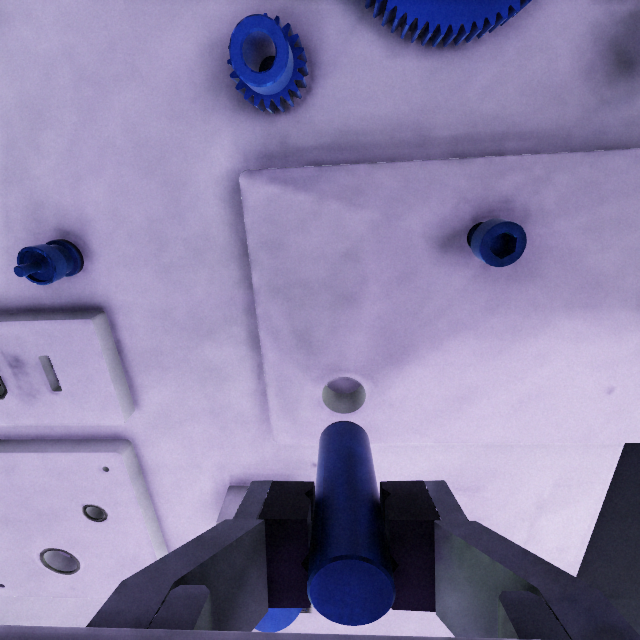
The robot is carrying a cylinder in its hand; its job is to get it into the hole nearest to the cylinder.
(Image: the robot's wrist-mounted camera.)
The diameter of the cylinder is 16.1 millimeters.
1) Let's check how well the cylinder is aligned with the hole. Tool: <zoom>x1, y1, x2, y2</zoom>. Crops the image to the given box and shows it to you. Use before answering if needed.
<zoom>180, 260, 560, 640</zoom>
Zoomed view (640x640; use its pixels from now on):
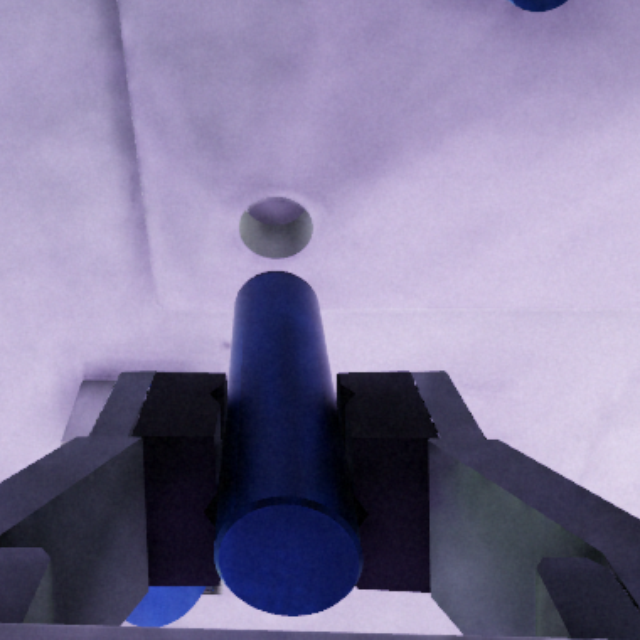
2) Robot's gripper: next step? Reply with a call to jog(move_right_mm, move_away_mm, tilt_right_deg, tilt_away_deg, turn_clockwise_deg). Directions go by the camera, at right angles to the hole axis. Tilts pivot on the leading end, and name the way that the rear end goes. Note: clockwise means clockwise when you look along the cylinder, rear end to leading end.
jog(0.1, 0.4, -1, 11, 0)
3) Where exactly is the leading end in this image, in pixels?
(276, 308)
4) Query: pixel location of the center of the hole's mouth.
(275, 228)
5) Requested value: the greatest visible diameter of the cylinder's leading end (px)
85 px
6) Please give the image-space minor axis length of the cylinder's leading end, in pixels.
76 px
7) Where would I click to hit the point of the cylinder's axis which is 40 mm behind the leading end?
(284, 489)
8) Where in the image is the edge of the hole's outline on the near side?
(275, 197)
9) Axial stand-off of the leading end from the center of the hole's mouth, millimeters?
26.0 mm
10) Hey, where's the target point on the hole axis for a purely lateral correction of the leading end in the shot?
(277, 309)
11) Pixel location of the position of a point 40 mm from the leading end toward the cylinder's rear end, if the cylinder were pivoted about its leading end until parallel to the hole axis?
(281, 534)
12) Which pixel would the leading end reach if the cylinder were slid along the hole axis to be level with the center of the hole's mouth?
(275, 227)
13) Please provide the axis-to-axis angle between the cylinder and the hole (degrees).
11 deg
